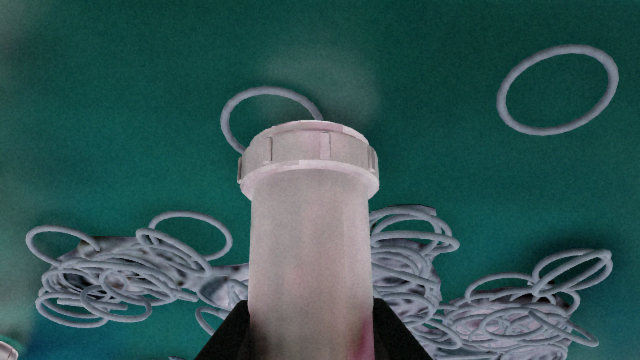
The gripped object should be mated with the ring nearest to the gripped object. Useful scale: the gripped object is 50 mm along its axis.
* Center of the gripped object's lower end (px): (309, 147)
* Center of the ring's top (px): (272, 130)
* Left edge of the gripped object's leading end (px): (249, 145)
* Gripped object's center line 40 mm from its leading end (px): (310, 333)
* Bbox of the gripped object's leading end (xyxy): [249, 118, 369, 171]
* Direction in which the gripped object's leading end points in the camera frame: [-0.01, -0.92, 0.38]
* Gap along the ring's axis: 5.9 mm
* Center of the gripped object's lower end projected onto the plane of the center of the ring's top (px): (310, 129)
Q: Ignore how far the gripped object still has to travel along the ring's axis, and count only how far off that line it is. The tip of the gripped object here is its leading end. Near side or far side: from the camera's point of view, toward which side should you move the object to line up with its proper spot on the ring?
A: Far side
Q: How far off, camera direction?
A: 1.7 mm too close to the camera.
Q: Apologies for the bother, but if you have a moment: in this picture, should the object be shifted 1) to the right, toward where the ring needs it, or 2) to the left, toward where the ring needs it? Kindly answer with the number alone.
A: 2
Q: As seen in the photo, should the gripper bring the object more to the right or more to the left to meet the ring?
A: It should bring it more to the left.
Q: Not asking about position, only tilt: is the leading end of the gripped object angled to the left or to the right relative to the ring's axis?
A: Left
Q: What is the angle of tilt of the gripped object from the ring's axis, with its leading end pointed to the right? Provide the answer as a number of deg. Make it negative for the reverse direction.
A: -5
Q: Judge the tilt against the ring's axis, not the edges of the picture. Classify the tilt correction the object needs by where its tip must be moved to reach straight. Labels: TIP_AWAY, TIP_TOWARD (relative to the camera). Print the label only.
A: TIP_AWAY
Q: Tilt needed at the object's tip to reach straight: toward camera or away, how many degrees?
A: Away, 18°
